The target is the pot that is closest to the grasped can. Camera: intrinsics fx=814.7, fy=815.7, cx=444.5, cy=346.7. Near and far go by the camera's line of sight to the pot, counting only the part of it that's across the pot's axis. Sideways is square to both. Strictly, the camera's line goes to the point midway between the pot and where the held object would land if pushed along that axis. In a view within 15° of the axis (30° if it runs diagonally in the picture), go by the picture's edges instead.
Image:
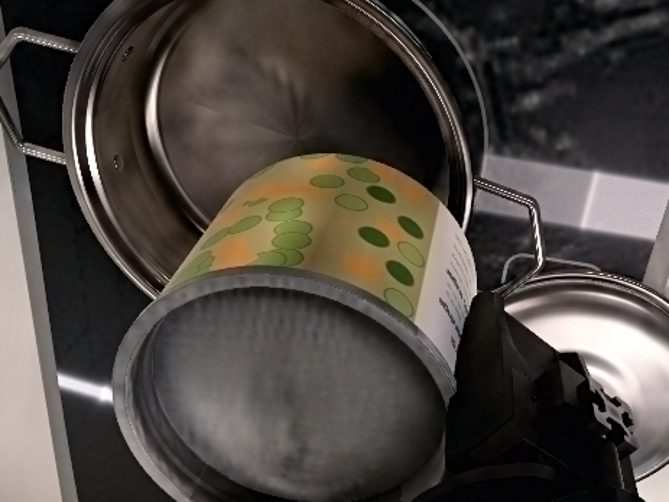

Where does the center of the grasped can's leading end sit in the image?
(342, 281)
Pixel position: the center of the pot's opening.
(267, 183)
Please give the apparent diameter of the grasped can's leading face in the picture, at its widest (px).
272 px
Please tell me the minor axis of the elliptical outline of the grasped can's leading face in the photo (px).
227 px
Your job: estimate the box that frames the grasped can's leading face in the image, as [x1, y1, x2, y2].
[210, 153, 476, 388]
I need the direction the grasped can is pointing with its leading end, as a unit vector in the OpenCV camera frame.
[0.08, -0.57, 0.82]
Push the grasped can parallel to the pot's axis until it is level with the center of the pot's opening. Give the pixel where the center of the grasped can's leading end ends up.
(350, 260)
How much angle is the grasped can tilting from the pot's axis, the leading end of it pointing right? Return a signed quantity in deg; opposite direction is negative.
0
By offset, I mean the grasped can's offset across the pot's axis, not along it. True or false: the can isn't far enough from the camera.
False
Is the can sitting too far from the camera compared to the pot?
Yes
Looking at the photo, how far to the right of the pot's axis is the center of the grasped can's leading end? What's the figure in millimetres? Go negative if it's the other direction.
26.4
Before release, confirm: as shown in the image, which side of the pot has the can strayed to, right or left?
Right
